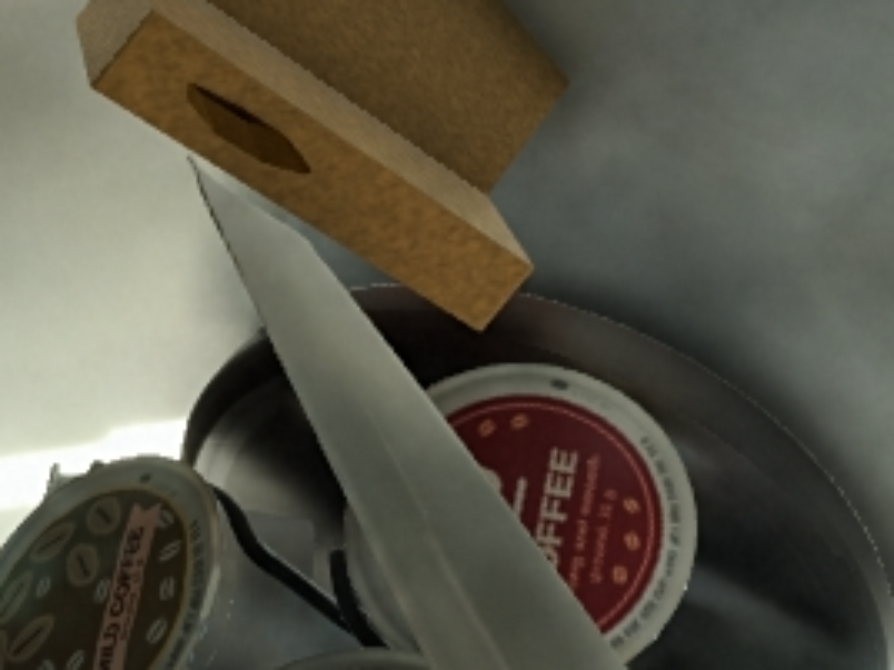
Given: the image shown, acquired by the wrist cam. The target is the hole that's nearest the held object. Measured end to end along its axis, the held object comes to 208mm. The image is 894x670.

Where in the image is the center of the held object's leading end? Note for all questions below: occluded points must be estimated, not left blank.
(247, 203)
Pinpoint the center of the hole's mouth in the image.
(247, 133)
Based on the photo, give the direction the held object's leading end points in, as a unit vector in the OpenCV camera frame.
[-0.47, -0.41, 0.78]
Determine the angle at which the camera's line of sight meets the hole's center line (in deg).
22
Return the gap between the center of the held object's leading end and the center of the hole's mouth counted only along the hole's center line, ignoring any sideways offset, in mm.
24.6
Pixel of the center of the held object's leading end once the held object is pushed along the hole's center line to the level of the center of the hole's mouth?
(216, 121)
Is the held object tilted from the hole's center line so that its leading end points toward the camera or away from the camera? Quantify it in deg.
2° away
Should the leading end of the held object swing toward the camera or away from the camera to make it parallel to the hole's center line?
toward
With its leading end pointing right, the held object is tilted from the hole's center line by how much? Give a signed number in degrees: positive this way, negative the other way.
-3
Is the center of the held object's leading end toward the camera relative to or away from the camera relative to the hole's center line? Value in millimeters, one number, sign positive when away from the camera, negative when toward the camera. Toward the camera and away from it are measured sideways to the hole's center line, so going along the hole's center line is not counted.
-2.5
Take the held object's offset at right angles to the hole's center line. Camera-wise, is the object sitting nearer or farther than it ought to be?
nearer
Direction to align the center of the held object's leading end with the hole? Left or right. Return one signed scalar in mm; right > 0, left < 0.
2.8
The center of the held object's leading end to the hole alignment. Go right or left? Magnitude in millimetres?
2.8 mm right
